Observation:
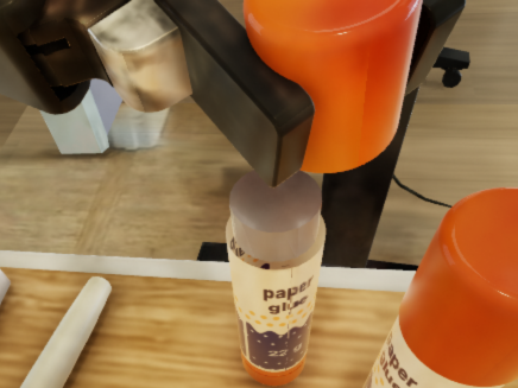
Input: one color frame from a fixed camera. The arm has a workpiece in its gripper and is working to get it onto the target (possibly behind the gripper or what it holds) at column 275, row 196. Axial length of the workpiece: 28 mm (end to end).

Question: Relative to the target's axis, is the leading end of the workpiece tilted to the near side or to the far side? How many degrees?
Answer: 9.9° to the far side

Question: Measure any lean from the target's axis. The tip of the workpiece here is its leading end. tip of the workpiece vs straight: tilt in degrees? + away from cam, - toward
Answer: +9.9°

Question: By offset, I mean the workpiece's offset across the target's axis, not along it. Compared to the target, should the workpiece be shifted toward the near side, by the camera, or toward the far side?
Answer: Toward the near side, 4 mm.

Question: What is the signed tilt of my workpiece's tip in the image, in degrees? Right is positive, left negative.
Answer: 5.6°

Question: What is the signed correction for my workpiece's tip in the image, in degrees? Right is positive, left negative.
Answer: -5.6°

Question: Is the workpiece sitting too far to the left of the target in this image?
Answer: No

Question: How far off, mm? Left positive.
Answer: -10 mm
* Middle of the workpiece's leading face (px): (328, 121)
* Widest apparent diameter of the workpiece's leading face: 137 px
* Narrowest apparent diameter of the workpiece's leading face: 100 px
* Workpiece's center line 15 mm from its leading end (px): (328, 56)
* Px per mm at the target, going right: 4.4
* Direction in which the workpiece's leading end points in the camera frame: [0.22, 0.41, 0.89]
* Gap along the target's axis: 17 mm
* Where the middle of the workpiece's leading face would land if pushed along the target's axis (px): (320, 184)
